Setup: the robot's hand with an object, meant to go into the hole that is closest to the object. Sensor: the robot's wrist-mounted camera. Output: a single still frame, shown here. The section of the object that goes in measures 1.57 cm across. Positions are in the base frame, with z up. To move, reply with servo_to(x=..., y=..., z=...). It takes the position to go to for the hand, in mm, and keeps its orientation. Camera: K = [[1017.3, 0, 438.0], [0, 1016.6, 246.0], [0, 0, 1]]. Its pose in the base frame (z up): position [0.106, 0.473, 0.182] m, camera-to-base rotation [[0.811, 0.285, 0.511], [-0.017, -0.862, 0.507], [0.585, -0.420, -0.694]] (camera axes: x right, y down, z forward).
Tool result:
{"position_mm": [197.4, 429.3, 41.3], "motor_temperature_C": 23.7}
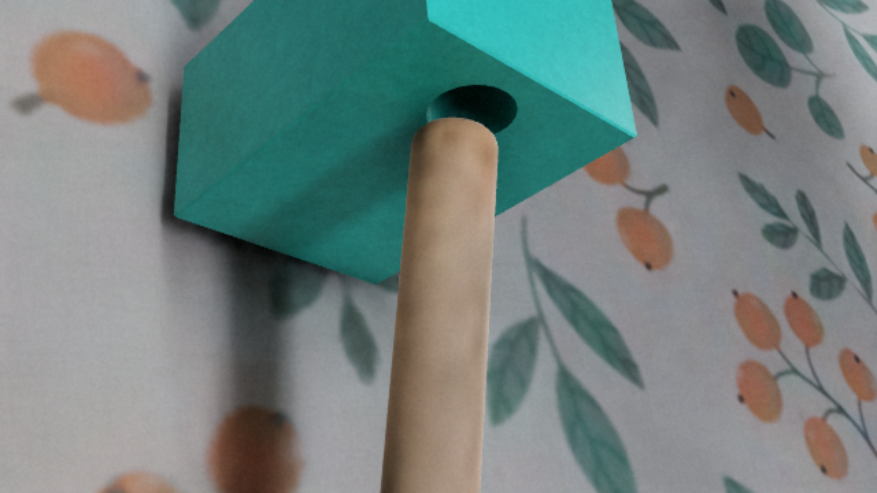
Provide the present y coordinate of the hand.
429.3
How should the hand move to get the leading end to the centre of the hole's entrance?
servo_to(x=198.4, y=430.7, z=44.8)
